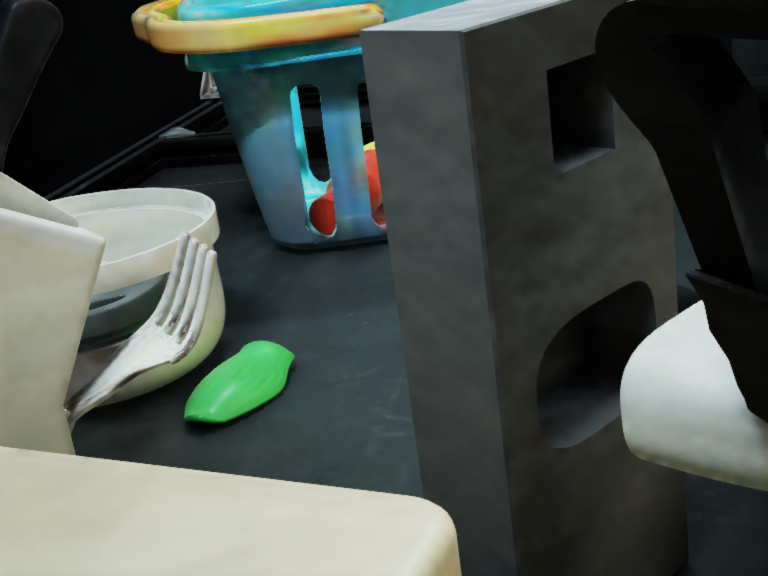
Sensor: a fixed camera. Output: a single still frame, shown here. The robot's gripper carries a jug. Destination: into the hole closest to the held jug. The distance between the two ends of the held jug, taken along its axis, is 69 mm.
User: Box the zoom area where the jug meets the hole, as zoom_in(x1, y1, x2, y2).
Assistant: zoom_in(408, 200, 768, 560)
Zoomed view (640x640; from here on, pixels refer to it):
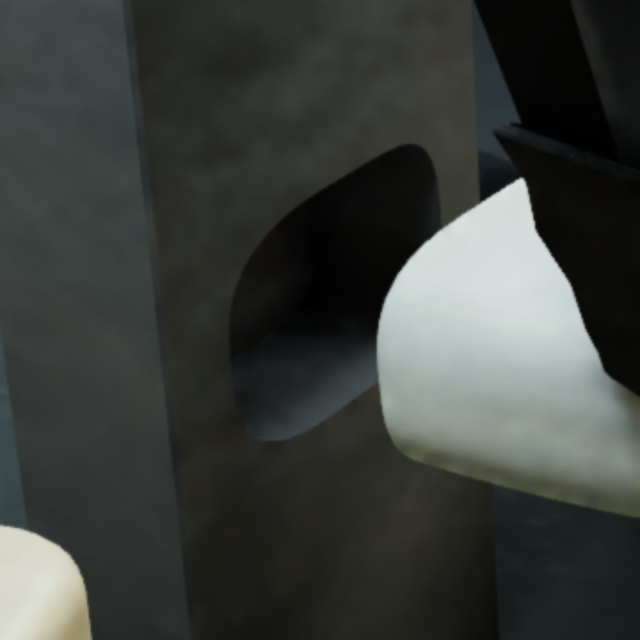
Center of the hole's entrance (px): x=342, y=294
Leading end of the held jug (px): x=475, y=313
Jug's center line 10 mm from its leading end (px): x=552, y=329
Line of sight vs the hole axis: 57.9°
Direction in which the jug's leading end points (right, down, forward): [-0.69, -0.13, 0.71]
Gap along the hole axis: 19 mm
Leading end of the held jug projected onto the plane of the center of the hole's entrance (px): x=342, y=281
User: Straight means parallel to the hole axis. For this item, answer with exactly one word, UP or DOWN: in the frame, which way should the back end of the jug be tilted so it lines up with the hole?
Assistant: DOWN
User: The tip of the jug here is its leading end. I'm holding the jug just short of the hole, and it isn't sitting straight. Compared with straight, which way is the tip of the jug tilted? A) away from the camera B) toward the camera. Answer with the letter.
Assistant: A
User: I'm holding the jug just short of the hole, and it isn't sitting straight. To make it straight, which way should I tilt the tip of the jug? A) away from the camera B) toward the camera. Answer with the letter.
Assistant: B
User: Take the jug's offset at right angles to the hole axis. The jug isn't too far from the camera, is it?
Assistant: No, it isn't.
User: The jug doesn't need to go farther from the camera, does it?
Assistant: Yes, it does.
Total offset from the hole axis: 2 mm
